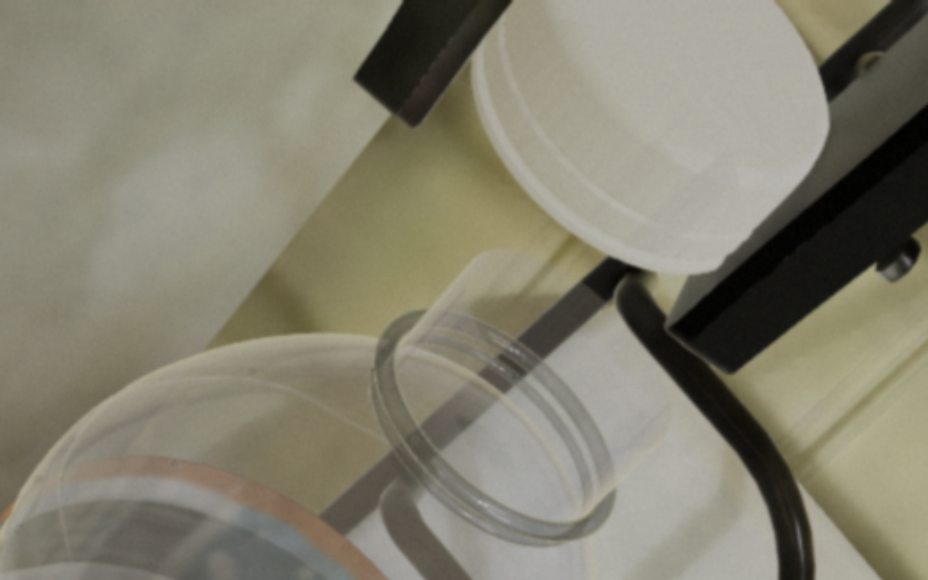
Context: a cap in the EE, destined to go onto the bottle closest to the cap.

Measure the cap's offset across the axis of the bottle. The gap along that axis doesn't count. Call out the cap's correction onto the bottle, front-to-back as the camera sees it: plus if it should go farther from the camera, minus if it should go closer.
+3.4 mm
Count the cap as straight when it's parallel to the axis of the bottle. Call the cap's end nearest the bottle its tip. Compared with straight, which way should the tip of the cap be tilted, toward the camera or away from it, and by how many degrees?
Toward the camera, 15°
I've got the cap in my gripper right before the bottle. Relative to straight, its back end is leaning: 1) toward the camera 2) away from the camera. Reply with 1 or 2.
1
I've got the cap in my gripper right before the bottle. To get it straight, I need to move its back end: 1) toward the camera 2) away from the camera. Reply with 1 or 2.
2
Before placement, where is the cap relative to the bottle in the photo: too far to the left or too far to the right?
It's too far to the left.
